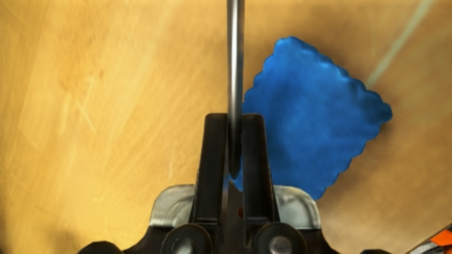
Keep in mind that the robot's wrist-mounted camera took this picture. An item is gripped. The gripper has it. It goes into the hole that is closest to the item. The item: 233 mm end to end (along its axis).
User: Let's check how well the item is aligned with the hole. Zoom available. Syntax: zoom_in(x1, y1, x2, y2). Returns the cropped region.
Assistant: zoom_in(140, 74, 320, 254)
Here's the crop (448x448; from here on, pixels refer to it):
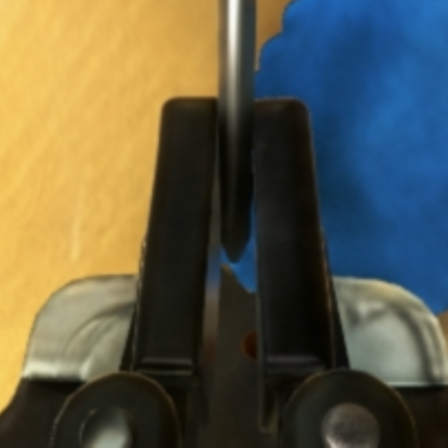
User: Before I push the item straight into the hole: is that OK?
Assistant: Not yet. Swing the item's tail end 6° nearer to the camera, pivoting on its leading end. Move the item 5 mm to the right and 4 mm further from the camera. Then slide it straight in.
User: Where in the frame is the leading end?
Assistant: (234, 259)
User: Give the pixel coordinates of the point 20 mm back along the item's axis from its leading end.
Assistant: (232, 146)
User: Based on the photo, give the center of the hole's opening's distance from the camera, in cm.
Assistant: 12.3 cm
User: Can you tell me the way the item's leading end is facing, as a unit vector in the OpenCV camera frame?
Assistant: [0.03, 0.85, 0.53]
